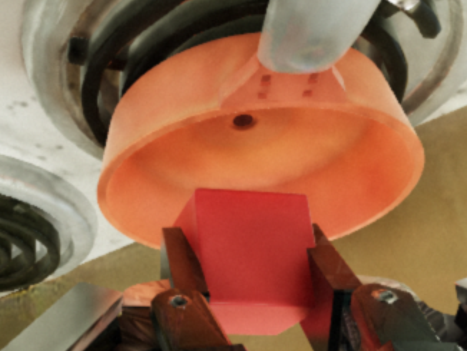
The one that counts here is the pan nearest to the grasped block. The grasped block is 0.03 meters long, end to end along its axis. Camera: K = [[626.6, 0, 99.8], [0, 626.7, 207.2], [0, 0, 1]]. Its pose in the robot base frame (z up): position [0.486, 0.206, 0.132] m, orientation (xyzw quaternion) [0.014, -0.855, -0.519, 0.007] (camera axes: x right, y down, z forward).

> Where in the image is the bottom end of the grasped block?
(233, 212)
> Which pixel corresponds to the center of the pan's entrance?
(253, 193)
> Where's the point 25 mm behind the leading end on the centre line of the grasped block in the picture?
(242, 302)
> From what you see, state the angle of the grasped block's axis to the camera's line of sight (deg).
66.4 deg
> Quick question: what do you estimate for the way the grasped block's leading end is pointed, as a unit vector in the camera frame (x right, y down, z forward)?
[-0.01, -0.91, 0.42]
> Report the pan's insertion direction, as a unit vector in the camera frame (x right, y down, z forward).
[0.00, -0.89, 0.46]
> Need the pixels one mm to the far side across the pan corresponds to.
1.6
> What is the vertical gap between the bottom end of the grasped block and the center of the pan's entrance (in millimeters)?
9.0 mm
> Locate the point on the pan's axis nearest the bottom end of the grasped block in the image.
(257, 221)
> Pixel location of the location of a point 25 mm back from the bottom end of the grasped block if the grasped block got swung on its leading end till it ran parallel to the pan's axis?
(242, 301)
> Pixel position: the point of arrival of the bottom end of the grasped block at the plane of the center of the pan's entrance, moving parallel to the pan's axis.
(230, 184)
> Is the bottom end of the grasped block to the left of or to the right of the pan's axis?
Left
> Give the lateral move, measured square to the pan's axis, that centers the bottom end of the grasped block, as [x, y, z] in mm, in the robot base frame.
[-7.8, 5.1, 0.0]
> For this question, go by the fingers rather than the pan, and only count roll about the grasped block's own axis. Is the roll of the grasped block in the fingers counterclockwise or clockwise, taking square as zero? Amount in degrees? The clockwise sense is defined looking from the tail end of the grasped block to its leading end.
Clockwise, 10.1 deg
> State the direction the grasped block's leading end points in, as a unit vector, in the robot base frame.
[0.02, -0.05, -1.00]
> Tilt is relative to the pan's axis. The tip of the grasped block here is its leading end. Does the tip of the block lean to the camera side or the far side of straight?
It leans to the camera side, by 2.8°.
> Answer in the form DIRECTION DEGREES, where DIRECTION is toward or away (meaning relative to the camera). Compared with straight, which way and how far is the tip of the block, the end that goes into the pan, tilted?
toward 2.8
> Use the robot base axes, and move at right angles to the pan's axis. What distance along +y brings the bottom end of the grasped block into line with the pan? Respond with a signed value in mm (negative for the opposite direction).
+5.1
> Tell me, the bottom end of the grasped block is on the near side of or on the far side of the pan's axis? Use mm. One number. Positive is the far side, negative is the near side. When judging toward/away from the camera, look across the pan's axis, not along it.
-7.1
